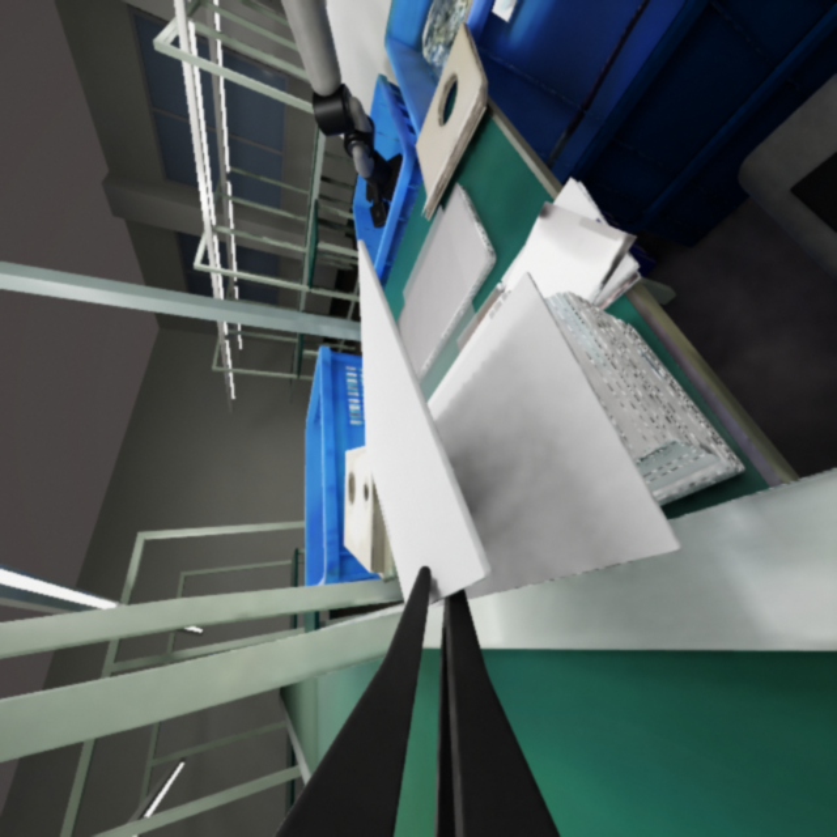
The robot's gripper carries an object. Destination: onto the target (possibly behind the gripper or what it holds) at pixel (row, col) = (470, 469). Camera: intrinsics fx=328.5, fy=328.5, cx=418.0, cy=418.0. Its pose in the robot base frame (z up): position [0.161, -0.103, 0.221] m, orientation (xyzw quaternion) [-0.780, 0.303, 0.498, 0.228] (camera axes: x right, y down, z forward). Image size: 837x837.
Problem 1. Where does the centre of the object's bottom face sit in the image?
(393, 472)
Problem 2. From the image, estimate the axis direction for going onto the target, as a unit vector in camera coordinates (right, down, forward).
[0.92, 0.05, 0.40]
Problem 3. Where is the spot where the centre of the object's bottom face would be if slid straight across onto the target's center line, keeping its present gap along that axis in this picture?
(393, 471)
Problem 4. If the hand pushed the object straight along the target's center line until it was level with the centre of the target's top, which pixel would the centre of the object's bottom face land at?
(468, 471)
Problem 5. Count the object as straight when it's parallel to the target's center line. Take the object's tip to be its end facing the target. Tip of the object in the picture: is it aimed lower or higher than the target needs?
higher
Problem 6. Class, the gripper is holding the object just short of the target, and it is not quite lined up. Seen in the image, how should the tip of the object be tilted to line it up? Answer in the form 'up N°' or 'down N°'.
down 12.7°
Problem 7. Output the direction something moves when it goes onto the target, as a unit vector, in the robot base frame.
[0.00, 0.00, -1.00]
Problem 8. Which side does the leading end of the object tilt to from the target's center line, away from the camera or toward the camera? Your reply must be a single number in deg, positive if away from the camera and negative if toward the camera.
-10.5
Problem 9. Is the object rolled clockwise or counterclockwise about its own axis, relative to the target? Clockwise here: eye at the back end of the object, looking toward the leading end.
counterclockwise
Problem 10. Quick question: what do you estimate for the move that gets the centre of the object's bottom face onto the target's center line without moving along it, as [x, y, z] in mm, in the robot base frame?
[0.6, 0.1, 0.0]
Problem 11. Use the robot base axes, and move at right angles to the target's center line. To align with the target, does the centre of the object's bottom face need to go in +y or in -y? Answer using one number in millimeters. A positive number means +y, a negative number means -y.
+0.1
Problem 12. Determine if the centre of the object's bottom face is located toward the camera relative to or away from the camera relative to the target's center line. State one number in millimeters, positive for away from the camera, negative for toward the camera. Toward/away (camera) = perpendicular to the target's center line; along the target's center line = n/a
+0.5
